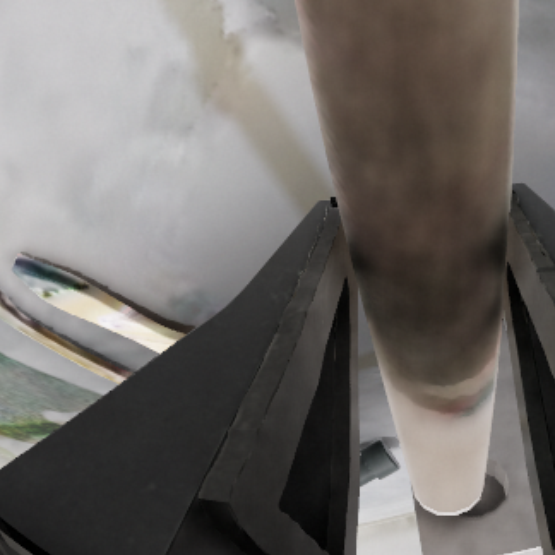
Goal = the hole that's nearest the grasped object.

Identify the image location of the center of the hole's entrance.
[472, 485]
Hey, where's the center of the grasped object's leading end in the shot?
[448, 485]
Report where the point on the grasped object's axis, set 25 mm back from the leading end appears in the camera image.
[444, 467]
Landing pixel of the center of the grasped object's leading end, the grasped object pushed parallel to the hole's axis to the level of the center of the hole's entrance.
[449, 489]
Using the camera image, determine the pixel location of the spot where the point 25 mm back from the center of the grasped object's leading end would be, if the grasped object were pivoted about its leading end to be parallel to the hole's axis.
[445, 467]
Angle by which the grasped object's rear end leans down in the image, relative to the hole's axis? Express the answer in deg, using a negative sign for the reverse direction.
0
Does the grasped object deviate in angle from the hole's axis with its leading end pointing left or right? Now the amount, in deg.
0 degrees
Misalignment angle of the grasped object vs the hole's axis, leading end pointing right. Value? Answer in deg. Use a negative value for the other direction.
0
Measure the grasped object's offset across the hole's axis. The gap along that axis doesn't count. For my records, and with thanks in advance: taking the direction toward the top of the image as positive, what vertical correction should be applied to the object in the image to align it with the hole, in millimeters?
+1 mm
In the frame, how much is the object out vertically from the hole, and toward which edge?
1 mm, toward the bottom edge
